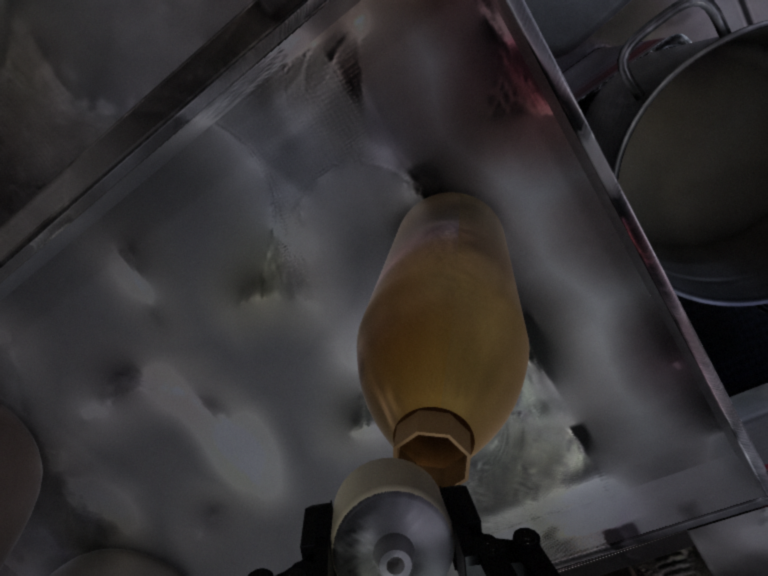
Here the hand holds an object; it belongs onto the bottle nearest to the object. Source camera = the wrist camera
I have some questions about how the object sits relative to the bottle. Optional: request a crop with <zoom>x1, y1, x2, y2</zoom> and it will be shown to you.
<zoom>250, 286, 540, 576</zoom>
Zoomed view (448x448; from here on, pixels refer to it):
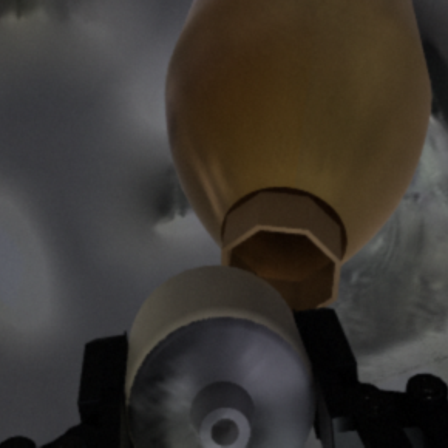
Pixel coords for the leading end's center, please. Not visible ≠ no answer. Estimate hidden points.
[214, 346]
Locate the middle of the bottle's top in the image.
[279, 274]
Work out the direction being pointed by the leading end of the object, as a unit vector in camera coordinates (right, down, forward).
[-0.05, -0.03, 1.00]
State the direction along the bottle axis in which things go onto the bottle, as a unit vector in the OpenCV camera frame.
[0.13, -0.39, 0.91]
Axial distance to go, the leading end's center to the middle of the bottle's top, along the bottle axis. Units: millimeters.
26.5 mm
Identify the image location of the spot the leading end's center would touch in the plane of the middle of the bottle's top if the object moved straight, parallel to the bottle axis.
[227, 261]
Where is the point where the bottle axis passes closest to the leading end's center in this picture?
[273, 362]
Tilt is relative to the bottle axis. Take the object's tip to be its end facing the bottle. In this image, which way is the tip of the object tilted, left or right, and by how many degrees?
Left, 8.6 degrees
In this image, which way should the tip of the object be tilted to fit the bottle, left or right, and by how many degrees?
Right, 8.6 degrees
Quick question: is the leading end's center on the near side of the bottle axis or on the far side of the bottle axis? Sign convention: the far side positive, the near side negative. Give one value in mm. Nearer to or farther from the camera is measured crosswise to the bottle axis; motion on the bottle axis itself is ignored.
-1.8
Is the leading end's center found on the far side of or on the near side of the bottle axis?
Near side
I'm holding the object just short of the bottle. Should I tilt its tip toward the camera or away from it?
Toward the camera.
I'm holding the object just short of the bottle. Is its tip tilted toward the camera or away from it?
Away from the camera.
